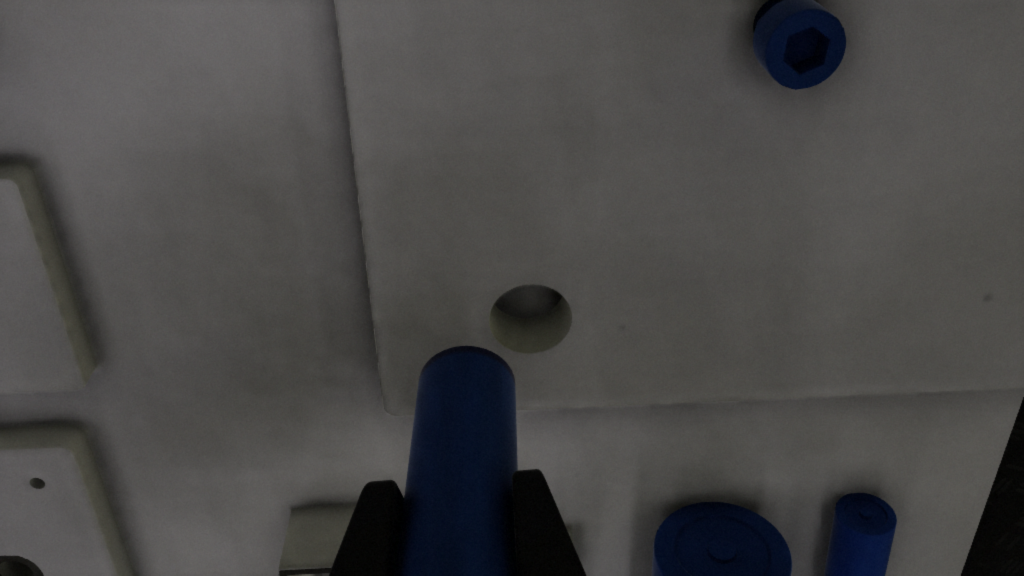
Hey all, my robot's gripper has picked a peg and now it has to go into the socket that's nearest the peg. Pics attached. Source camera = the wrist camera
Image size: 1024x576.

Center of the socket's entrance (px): [530, 320]
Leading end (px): [467, 383]
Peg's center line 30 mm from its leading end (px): [460, 516]
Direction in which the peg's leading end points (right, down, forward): [-0.01, -0.52, 0.86]
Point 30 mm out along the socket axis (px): [541, 414]
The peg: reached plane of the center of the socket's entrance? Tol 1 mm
No
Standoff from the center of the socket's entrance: 34.4 mm
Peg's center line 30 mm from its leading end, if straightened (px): [468, 517]
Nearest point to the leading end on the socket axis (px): [543, 430]
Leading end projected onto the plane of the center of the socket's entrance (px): [466, 277]
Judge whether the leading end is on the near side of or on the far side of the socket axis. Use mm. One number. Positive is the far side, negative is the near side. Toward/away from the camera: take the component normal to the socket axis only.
-11.2
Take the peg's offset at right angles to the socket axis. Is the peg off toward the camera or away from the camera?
toward the camera
